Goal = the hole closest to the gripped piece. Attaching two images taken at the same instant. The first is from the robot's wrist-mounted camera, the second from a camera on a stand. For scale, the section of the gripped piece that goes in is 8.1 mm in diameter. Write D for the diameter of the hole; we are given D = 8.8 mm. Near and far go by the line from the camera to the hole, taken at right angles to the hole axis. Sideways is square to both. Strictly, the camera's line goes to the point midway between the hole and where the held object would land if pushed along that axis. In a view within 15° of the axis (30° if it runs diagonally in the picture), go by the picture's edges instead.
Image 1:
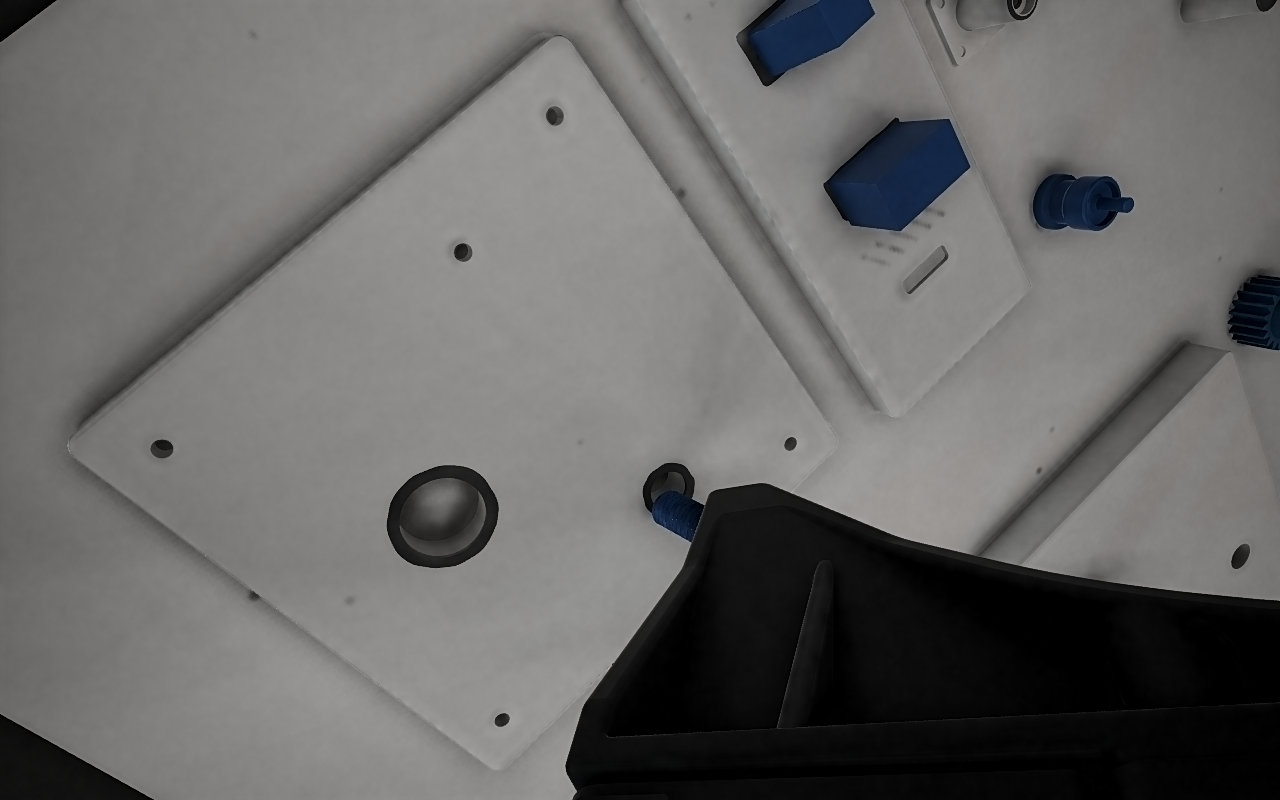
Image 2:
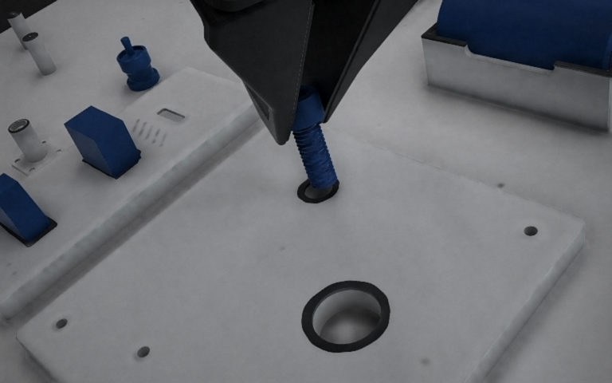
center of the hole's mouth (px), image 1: (669, 490)
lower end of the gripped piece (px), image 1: (666, 507)
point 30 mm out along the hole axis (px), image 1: (734, 547)
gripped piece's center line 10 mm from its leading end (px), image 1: (695, 521)
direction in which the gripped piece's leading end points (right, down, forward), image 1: [-0.57, -0.19, 0.80]
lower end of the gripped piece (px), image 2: (324, 182)
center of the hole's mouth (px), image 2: (318, 188)
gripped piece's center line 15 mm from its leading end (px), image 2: (308, 137)
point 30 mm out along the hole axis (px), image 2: (293, 106)
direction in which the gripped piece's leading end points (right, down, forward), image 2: [0.31, 0.83, 0.46]
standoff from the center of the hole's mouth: 3.5 mm
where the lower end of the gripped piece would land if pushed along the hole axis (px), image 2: (326, 190)
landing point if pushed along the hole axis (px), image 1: (659, 501)
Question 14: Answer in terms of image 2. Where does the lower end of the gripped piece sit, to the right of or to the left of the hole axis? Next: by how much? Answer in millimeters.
2.2 mm right
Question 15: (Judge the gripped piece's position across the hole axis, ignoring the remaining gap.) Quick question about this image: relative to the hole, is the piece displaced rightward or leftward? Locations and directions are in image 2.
It's displaced rightward.
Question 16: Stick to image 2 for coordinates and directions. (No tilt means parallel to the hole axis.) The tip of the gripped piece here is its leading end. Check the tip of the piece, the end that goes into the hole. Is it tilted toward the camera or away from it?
Toward the camera
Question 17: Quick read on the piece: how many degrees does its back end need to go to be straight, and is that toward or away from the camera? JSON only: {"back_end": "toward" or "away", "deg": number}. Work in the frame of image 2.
{"back_end": "toward", "deg": 12.1}
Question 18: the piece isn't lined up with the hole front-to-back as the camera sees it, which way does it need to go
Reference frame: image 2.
back, away from the camera
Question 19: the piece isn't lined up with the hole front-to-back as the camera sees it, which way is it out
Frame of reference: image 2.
forward, toward the camera
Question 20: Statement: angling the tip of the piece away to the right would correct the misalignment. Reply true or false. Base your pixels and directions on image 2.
false
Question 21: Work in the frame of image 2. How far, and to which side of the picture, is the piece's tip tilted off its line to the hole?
2.3° to the right
